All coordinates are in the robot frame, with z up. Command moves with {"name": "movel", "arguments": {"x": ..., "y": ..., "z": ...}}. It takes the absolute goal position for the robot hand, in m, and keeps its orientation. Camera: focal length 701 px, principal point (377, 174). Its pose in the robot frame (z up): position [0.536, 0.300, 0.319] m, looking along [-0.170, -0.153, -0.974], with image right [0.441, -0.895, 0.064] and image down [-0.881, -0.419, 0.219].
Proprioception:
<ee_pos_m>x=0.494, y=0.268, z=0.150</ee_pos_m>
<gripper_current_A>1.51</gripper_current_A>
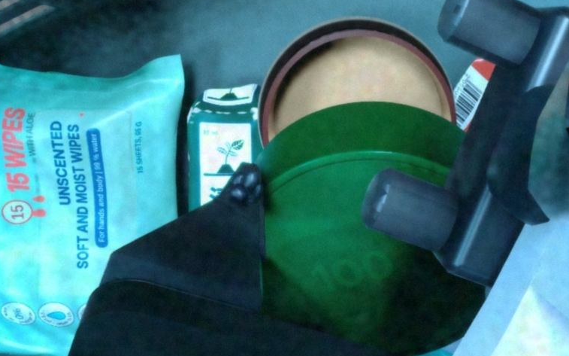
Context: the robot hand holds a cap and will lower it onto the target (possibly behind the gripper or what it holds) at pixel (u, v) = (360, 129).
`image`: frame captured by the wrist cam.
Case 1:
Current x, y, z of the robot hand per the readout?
x=0.494, y=0.268, z=0.150
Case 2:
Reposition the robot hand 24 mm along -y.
{"name": "movel", "arguments": {"x": 0.494, "y": 0.244, "z": 0.150}}
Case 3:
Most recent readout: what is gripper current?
1.51 A
